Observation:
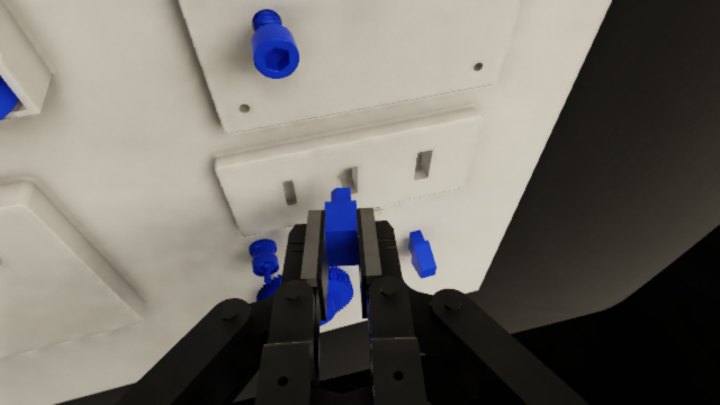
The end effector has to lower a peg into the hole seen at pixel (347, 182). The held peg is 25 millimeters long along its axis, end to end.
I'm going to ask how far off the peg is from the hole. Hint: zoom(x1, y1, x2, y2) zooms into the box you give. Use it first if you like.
zoom(250, 140, 400, 290)
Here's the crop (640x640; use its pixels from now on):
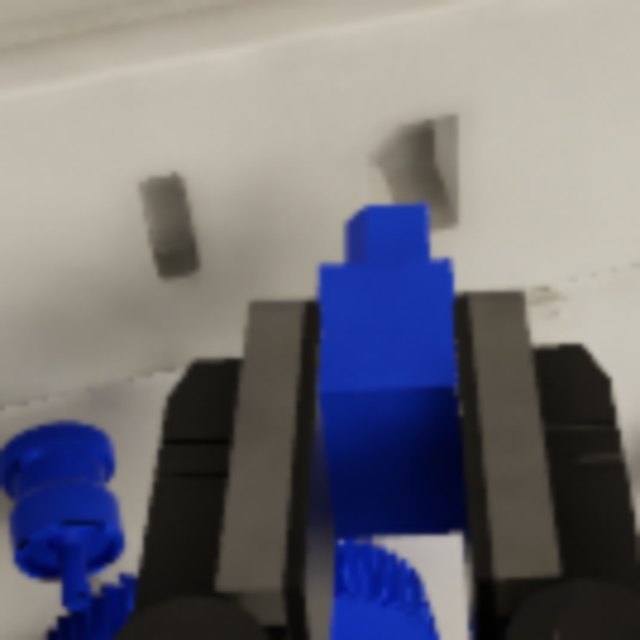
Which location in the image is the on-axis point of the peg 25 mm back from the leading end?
(393, 462)
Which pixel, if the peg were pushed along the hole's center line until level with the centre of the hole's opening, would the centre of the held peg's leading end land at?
(351, 144)
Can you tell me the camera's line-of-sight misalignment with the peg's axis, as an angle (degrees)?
45 deg
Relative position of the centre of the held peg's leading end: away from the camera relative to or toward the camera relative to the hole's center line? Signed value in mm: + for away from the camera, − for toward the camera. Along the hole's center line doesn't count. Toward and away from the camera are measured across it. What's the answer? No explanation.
-9.1
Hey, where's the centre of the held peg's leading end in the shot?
(390, 265)
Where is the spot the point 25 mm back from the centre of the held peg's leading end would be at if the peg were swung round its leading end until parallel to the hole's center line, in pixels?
(456, 472)
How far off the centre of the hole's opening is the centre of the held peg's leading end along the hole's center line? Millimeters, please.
17.0 mm
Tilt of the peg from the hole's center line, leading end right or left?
right
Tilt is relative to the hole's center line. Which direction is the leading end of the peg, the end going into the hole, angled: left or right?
right
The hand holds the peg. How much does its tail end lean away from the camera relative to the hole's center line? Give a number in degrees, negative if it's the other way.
-9
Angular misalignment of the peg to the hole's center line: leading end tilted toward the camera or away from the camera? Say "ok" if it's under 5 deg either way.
away
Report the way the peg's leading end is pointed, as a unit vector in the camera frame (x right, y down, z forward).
[-0.04, -0.70, 0.71]
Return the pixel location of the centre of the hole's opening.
(413, 182)
